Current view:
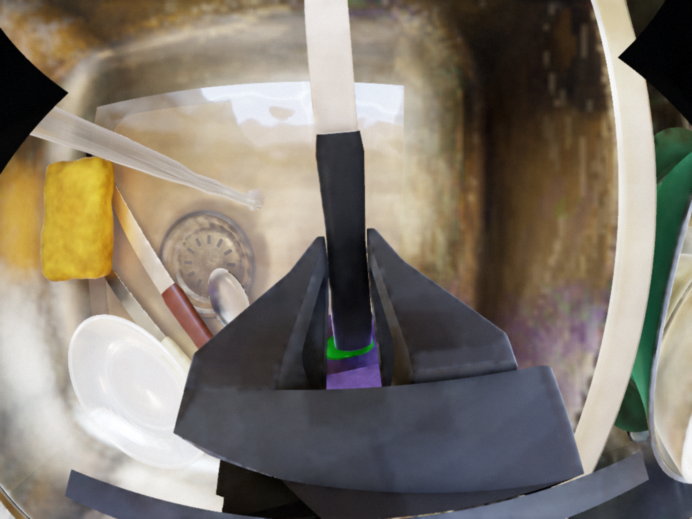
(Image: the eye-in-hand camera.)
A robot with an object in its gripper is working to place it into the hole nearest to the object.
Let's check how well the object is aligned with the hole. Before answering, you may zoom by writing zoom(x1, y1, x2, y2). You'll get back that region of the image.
zoom(270, 210, 470, 410)
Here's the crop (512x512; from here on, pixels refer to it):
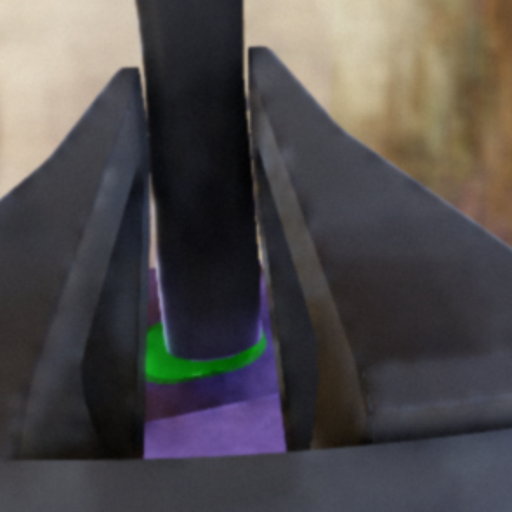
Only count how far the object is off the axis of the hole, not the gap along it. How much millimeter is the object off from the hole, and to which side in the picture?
3 mm to the right
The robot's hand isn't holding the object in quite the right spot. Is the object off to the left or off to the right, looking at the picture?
It's off to the right.
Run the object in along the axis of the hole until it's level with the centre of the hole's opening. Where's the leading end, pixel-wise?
(215, 355)
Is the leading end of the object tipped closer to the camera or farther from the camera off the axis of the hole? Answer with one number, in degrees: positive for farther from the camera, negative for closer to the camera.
2
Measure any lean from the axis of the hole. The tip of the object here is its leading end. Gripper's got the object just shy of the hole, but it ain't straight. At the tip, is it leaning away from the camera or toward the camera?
Away
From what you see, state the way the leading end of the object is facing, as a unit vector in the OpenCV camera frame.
[0.06, 0.86, 0.51]
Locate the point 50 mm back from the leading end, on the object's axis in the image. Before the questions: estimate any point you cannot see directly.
(196, 108)
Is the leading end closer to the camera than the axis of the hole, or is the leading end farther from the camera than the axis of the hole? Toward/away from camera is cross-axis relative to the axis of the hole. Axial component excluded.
Closer
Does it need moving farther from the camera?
Yes.
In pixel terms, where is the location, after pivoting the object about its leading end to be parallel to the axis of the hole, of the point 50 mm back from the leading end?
(166, 106)
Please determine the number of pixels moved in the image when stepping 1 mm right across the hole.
5.4
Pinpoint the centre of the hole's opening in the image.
(197, 344)
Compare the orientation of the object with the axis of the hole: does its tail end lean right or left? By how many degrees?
Right, 5 degrees
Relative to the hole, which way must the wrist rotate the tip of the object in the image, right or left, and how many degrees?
Right, 5 degrees
